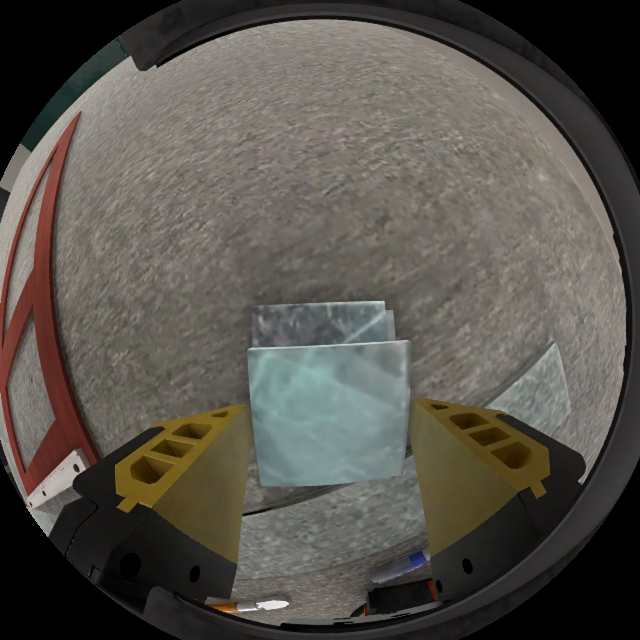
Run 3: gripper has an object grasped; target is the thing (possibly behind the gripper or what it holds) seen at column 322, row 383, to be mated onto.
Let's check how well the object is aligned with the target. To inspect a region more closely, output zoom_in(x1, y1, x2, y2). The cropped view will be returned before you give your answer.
zoom_in(170, 150, 530, 510)
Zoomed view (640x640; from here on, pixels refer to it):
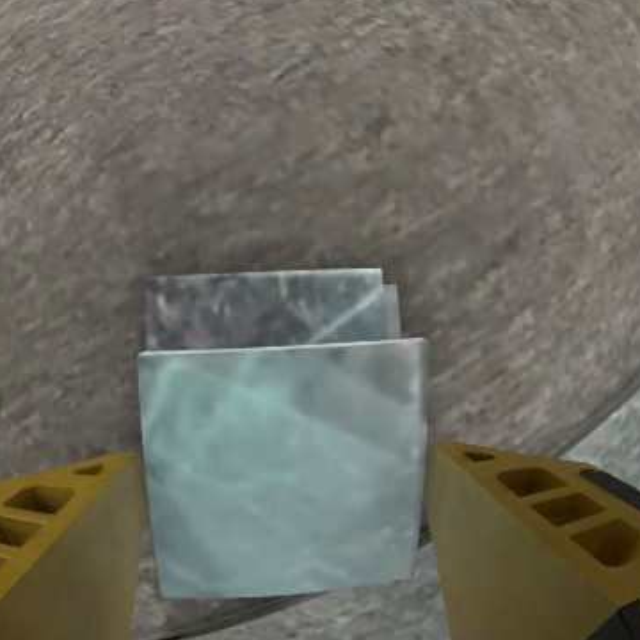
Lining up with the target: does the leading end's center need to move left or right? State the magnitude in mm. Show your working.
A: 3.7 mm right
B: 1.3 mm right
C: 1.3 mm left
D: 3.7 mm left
Leading end at (284, 480), target at (271, 415)
Gap along the axis ≈ 8.3 mm
Pushed straight on, it lands at (285, 471)
Its miss has a component of 14.3 px right
Scale that way ≈ 3.91 px/mm
Offset = 14.3 / 3.91 = 3.7 mm
Answer: D
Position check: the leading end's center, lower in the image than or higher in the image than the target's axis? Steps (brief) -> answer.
Leading end at (284, 480), target at (271, 415)
Gap along the axis ≈ 8.3 mm
Pushed straight on, it lands at (285, 471)
Its miss has a component of 56.3 px toward the bottom of the picture
Scale that way ≈ 3.75 px/mm
Offset = 56.3 / 3.75 = 15.0 mm
Answer: Lower
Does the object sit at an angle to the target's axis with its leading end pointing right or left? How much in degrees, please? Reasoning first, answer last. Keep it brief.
Leading end at (284, 480)
10 mm back along its center line: (285, 499)
If it were straight, that would be at (284, 494)
The difference has a component of 1.3 px right
At about 4.61 px/mm, that's 1.3 / 4.61 = 0.3 mm
Its back end leans asin(0.3 / 10) = 2° that way, so its leading end points left
Answer: 2° left
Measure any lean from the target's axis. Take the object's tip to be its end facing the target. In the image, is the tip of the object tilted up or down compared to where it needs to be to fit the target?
up
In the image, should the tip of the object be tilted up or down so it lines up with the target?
down
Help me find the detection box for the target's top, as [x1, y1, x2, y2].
[144, 265, 396, 543]
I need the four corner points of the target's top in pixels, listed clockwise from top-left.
(144, 276), (390, 265), (396, 539), (157, 543)
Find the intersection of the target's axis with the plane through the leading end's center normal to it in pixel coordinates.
(269, 420)
